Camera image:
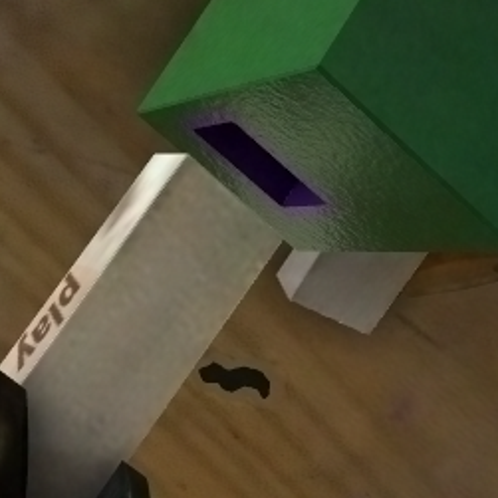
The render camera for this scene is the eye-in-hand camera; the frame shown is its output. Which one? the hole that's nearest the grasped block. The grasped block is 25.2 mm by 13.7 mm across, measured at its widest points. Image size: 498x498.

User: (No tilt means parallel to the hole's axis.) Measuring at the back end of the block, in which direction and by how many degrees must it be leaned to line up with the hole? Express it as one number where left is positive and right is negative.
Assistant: -3°
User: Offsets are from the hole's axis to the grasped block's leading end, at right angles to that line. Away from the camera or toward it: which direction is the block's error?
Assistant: Toward the camera.
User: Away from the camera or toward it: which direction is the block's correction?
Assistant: Away from the camera.
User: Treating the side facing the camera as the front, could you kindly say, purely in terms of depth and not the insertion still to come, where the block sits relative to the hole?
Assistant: In front of it
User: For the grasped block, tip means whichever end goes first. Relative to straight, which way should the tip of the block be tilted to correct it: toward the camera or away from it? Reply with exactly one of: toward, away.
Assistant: away
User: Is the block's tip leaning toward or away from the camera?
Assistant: It's leaning toward the camera.
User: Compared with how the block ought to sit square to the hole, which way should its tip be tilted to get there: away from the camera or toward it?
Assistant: Away from the camera
